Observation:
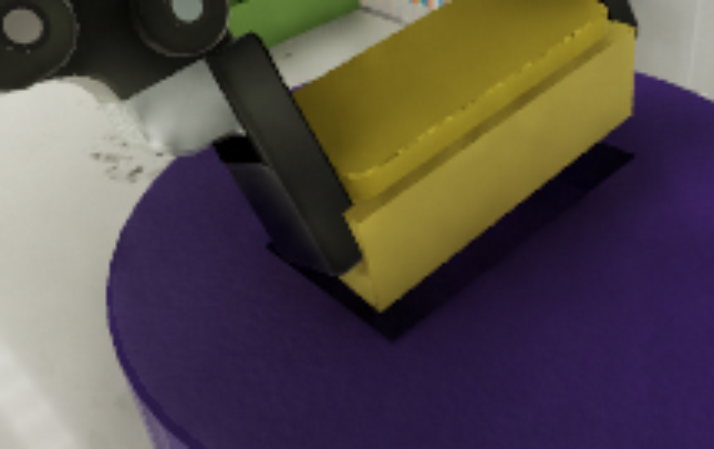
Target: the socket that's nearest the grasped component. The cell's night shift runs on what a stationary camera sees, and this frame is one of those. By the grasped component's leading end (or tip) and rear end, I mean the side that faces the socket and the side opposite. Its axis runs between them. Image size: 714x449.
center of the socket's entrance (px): [458, 198]
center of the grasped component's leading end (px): [455, 165]
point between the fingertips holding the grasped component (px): [484, 170]
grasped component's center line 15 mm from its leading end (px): [446, 100]
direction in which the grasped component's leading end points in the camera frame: [0.16, 0.78, 0.61]
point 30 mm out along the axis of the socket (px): [450, 56]

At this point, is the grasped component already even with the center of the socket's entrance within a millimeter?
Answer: no
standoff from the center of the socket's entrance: 7 mm
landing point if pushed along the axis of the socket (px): [457, 197]

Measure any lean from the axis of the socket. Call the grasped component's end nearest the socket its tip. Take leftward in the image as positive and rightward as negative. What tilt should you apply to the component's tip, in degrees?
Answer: 3.4°

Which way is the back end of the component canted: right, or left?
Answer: It's canted left.

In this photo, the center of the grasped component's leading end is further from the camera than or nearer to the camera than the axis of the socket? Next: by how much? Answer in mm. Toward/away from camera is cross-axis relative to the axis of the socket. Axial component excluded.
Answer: 0 mm

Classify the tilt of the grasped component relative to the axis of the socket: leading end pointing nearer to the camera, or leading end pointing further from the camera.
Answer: further

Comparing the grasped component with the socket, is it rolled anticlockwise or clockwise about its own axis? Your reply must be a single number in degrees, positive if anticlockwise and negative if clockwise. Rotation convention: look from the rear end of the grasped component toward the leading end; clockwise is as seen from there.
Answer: -3.0

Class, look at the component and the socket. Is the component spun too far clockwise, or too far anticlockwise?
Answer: clockwise
